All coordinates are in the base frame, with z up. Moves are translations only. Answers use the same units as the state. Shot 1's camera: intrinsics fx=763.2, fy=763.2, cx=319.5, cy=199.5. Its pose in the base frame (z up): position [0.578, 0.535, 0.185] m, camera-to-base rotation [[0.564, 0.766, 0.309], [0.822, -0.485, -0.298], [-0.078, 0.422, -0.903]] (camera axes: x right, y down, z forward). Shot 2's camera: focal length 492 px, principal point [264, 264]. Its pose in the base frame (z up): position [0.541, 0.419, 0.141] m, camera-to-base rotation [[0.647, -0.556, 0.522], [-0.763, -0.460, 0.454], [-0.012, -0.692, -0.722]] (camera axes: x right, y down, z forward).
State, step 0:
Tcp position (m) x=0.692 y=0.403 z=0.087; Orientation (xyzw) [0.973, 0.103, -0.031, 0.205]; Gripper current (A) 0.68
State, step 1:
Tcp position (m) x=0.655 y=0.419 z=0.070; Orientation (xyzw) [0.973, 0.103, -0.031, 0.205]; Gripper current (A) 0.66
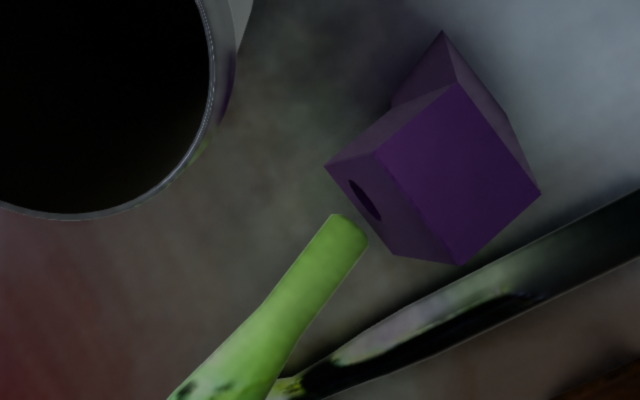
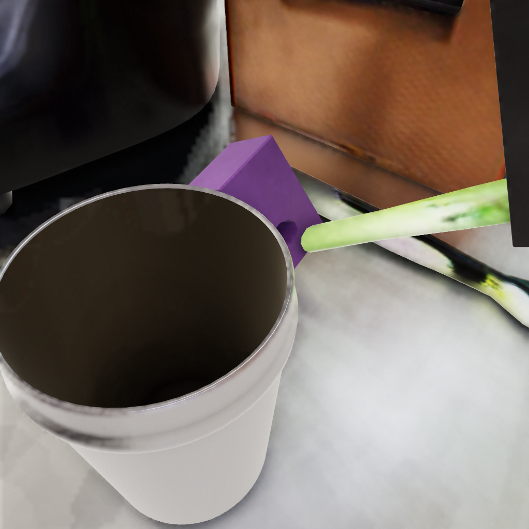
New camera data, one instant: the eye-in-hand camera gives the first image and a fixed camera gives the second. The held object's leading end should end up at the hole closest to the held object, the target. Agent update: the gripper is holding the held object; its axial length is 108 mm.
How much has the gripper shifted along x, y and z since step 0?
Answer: x=-0.037 y=0.016 z=-0.017

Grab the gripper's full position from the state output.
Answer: x=0.655 y=0.419 z=0.070

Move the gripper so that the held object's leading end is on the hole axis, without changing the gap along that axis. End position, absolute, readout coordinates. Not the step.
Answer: x=0.650 y=0.421 z=0.074

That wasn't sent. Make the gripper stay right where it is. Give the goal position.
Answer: x=0.655 y=0.419 z=0.070
